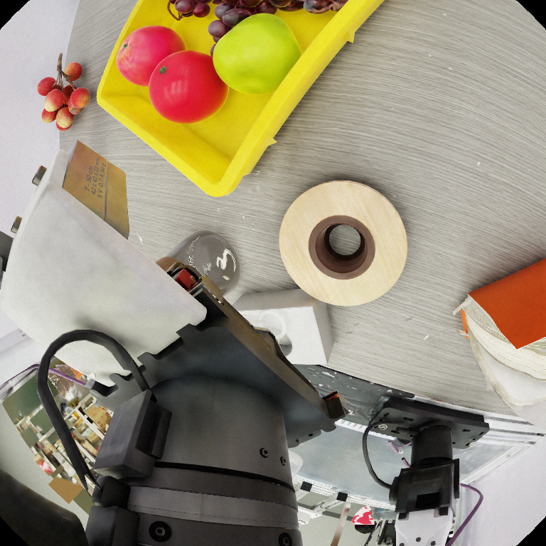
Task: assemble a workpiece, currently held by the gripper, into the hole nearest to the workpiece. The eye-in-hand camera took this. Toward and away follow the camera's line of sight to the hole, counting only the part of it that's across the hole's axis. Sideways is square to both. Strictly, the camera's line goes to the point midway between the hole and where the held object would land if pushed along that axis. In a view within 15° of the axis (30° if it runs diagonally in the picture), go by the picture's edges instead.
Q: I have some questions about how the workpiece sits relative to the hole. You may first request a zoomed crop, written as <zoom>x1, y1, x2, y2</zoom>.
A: <zoom>230, 250, 380, 400</zoom>
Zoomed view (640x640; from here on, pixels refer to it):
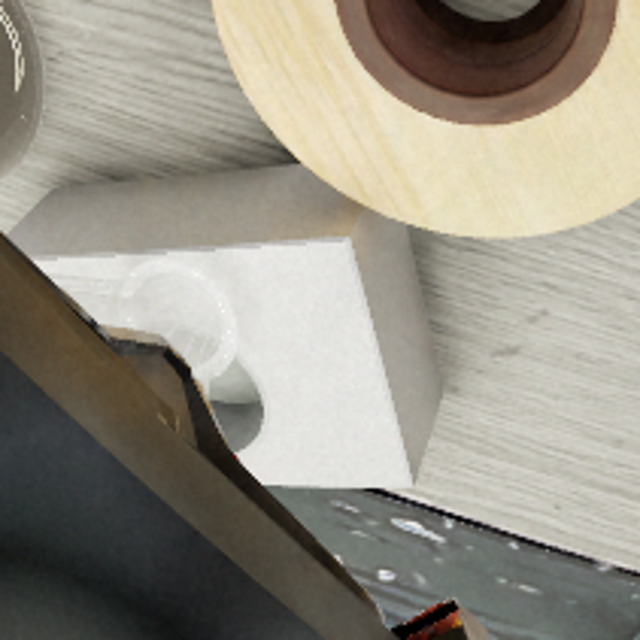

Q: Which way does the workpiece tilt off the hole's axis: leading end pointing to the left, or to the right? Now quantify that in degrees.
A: right, 10°

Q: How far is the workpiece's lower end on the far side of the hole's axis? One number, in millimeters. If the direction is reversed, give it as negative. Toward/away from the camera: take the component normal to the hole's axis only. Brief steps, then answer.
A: Leading end at (179, 319), hole at (184, 395)
Gap along the axis ≈ 8.1 mm
Pushed straight in, it lands at (191, 300)
Its miss has a component of 83.6 px nearer to the camera
Scale that way ≈ 2.71 px/mm
Offset = 83.6 / 2.71 = 30.8 mm
So: -30.8

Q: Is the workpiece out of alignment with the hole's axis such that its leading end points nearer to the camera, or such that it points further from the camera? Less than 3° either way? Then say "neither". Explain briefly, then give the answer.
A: Leading end at (179, 319)
10 mm back along its center line: (158, 336)
If it were straight, that would be at (162, 342)
The difference has a component of 2.3 px nearer to the camera
At about 2.95 px/mm, that's 2.3 / 2.95 = 0.8 mm
Its tail end leans asin(0.8 / 10) = 5° that way, so its leading end points further from the camera
So: further

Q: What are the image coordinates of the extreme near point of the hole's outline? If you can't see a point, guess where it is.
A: (218, 344)

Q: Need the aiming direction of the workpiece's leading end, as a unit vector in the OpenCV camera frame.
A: [0.49, -0.26, 0.83]

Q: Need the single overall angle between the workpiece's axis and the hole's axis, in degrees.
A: 11°
